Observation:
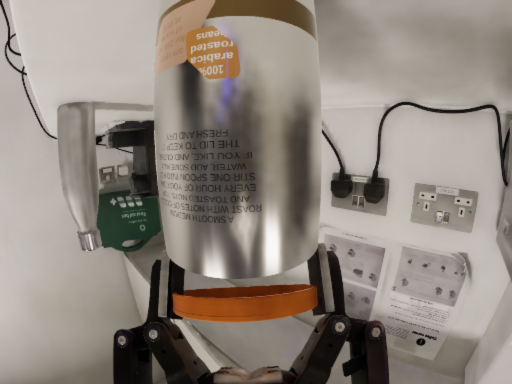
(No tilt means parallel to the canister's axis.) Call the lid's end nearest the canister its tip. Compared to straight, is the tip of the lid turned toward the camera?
No
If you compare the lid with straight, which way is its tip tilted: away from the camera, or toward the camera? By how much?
Away from the camera, 31 degrees
